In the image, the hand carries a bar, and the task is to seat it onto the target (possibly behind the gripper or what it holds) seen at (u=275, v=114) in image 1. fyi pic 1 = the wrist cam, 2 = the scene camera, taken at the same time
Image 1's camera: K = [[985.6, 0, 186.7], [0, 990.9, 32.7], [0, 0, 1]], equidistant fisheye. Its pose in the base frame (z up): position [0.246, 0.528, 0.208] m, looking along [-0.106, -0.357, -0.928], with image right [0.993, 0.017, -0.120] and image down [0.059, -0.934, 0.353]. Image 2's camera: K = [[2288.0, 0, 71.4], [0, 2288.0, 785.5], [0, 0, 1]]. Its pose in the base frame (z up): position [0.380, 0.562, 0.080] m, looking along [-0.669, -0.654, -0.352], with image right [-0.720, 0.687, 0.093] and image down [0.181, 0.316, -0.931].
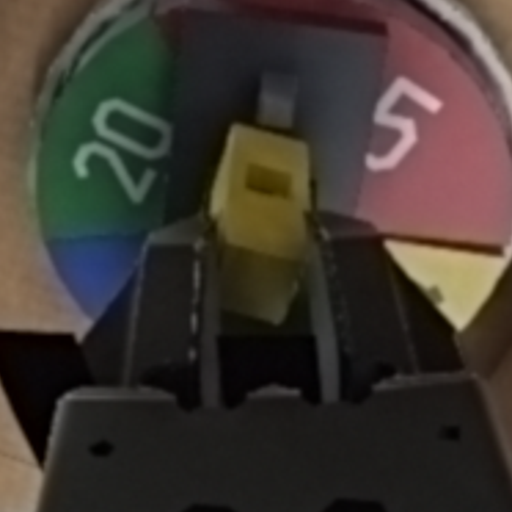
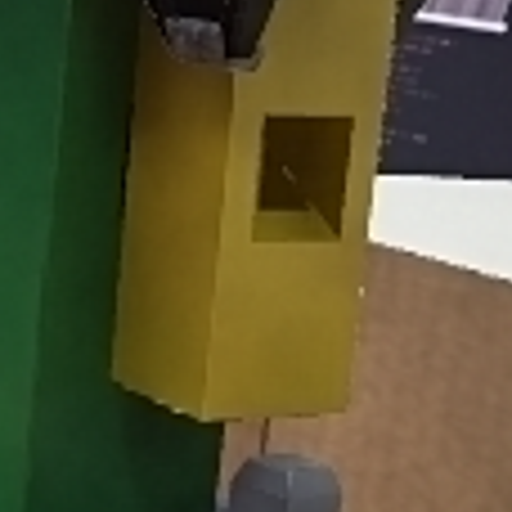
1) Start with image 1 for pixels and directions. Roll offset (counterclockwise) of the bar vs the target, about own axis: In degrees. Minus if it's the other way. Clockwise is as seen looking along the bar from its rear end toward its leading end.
-9.3

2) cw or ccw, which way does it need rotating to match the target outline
ccw

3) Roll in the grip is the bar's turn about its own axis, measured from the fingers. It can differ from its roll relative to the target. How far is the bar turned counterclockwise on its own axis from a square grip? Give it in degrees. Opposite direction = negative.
-19.0

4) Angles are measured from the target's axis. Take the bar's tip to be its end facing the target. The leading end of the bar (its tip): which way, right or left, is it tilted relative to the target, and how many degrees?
Left, 1.9°

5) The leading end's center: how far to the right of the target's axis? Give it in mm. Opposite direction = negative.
-1.9

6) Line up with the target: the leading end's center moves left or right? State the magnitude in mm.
1.9 mm right

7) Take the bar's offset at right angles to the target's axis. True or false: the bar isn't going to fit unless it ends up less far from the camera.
True

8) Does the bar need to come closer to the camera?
Yes.

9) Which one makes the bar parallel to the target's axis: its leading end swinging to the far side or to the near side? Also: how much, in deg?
0.6° to the near side
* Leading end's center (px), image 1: [259, 165]
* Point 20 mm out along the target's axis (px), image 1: [270, 166]
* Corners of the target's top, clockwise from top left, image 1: [262, 98], [293, 102], [288, 130], [257, 126]
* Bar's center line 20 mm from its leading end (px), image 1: [257, 220]
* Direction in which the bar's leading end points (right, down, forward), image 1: [0.09, -0.35, 0.93]
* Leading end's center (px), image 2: [227, 397]
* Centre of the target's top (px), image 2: [290, 460]
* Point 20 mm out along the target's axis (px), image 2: [324, 197]
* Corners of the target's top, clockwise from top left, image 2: [237, 454], [290, 450], [342, 466], [289, 472]
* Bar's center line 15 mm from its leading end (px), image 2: [246, 208]
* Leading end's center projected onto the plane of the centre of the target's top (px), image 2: [223, 432]
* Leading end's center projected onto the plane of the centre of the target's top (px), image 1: [260, 158]
